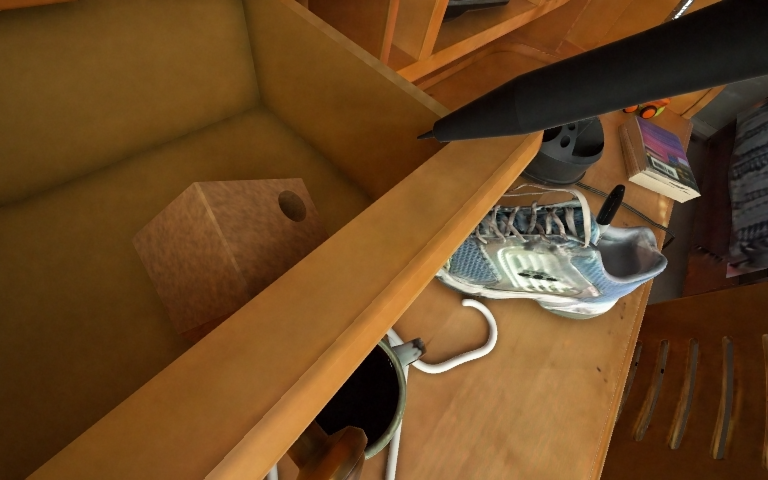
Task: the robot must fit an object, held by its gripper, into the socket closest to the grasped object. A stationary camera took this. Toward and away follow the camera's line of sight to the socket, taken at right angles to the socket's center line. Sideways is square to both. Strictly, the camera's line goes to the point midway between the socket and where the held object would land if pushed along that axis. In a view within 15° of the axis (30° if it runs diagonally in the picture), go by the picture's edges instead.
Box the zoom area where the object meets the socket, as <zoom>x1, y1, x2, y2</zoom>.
<zoom>160, 0, 570, 410</zoom>
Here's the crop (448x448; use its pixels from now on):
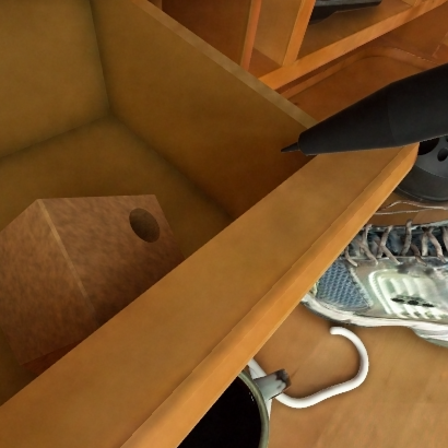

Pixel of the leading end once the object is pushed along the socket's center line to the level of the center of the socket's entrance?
[141, 235]

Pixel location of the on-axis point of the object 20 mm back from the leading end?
[394, 114]

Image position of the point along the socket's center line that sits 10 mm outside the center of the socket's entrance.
[172, 208]

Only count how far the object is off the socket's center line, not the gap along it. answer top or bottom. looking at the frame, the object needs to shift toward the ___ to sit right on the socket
top

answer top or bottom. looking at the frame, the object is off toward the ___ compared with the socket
bottom

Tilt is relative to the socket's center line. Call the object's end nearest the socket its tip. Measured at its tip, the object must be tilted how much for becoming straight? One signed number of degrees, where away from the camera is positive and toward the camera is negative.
-20°

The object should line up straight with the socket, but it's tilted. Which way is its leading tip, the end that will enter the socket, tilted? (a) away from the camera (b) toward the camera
a

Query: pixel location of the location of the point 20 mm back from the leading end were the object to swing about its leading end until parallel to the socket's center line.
[389, 85]

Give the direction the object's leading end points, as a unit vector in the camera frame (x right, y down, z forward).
[-0.75, 0.03, 0.66]

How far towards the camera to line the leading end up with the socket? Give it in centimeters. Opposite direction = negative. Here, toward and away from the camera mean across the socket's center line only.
-0.32

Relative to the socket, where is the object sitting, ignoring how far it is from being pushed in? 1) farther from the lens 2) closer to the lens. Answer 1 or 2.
2

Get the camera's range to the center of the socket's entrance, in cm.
8.3 cm

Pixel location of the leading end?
[281, 151]

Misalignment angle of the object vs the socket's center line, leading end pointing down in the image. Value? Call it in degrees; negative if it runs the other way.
-11

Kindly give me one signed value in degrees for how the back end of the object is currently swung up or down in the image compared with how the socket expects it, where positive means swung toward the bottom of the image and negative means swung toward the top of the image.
+11°

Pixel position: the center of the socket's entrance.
[145, 225]

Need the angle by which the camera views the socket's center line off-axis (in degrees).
50 degrees
